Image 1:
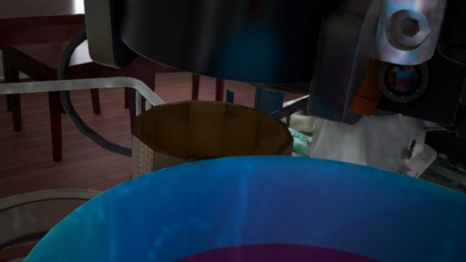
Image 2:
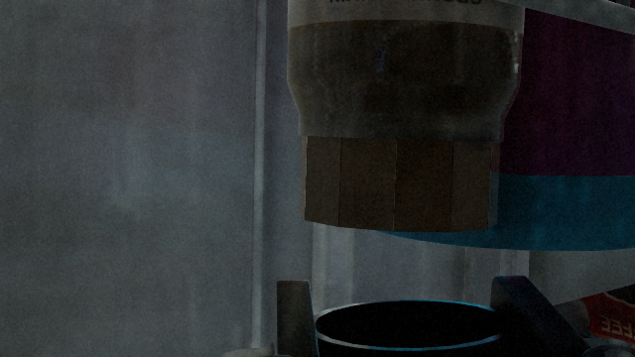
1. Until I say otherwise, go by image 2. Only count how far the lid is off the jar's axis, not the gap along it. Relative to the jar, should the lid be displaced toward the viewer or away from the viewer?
Toward the viewer

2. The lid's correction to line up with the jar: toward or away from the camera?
Toward

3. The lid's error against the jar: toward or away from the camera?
Away

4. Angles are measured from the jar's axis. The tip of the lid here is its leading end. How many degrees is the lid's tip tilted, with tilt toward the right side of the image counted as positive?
-4°

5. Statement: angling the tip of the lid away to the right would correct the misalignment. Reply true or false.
true

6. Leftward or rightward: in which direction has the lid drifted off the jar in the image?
Rightward

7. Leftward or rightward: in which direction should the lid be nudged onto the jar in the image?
Leftward

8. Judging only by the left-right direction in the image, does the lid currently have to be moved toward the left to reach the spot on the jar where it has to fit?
Yes
